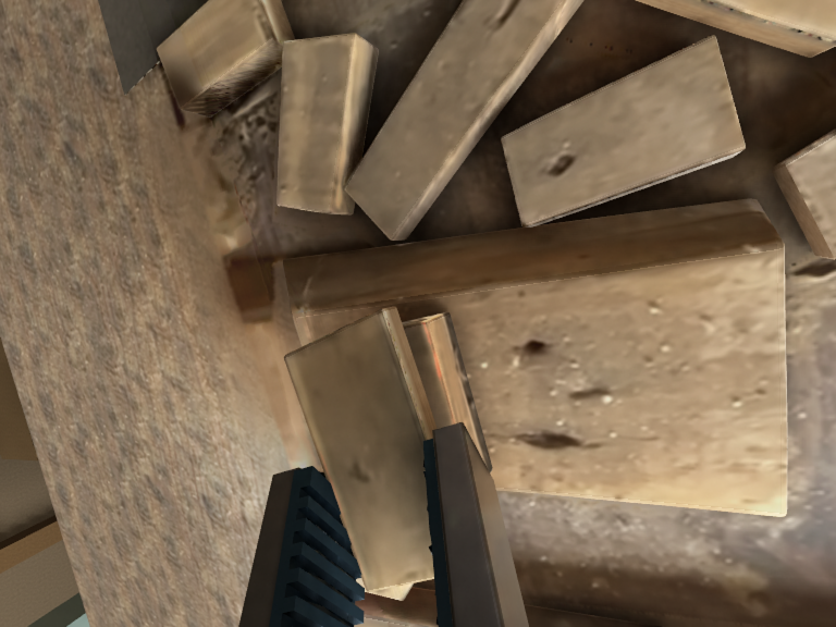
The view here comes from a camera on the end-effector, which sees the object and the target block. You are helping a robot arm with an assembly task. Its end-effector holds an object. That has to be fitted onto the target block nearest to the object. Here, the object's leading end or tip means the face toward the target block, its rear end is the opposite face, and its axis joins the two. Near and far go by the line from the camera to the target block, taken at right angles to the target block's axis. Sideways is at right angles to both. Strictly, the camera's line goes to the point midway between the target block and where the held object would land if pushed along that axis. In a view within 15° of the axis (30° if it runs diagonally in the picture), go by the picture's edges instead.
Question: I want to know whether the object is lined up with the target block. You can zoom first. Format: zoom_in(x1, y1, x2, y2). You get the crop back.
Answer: zoom_in(200, 250, 560, 610)
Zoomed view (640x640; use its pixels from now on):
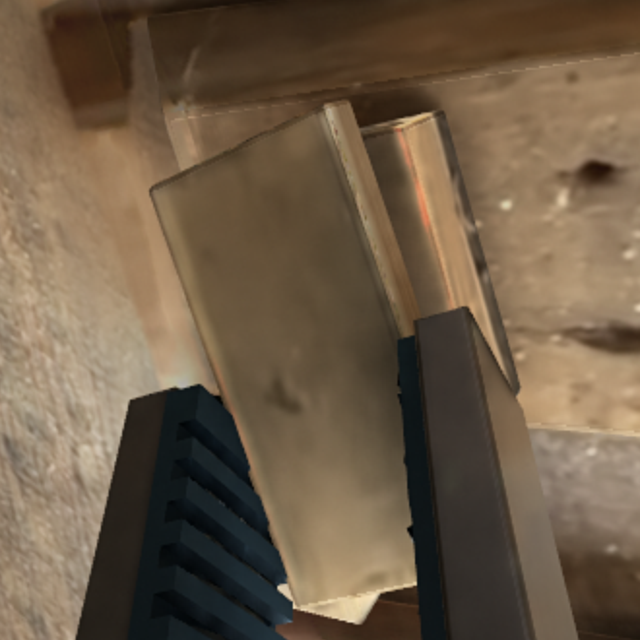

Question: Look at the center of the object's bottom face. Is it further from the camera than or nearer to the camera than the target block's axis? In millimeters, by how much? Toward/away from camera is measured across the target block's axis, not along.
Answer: 0 mm

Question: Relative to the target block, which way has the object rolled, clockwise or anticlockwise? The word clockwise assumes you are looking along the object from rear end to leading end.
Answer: Anticlockwise

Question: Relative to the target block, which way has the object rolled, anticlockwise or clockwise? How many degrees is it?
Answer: 4 degrees anticlockwise

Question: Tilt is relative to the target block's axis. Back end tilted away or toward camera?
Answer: toward

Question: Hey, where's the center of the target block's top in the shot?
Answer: [368, 294]

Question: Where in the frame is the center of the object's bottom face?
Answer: [334, 328]

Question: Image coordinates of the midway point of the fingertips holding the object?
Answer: [334, 413]

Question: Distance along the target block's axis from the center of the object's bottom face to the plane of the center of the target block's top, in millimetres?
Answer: 11 mm

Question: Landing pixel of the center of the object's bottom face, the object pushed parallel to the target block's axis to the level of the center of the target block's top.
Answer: [371, 296]

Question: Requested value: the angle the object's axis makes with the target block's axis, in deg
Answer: 16
